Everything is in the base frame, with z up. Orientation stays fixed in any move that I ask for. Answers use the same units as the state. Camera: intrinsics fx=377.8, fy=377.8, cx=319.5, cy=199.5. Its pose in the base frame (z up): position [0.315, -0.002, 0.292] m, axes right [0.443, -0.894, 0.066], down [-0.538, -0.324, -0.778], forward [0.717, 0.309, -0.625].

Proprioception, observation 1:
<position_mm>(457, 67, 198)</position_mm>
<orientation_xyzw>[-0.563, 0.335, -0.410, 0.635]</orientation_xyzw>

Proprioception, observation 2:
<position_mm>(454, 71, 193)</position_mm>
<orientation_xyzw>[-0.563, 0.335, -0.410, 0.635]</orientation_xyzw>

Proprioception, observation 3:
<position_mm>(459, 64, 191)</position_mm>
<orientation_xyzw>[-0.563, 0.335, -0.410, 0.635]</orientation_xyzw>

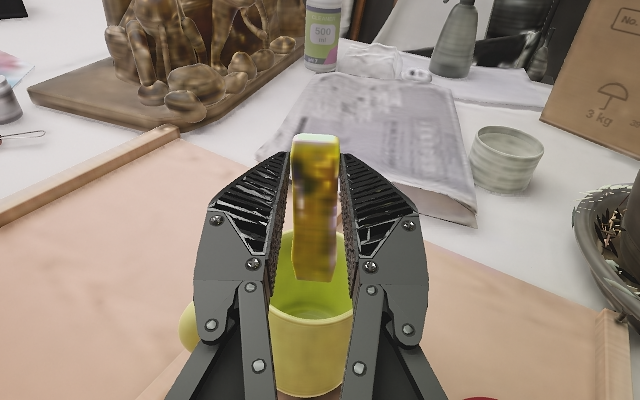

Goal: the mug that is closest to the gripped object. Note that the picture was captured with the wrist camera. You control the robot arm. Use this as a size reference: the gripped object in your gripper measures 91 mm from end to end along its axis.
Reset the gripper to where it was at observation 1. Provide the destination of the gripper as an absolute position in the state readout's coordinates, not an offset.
(457, 67, 198)
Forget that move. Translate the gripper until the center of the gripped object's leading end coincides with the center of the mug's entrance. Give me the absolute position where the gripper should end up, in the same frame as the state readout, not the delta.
(467, 68, 189)
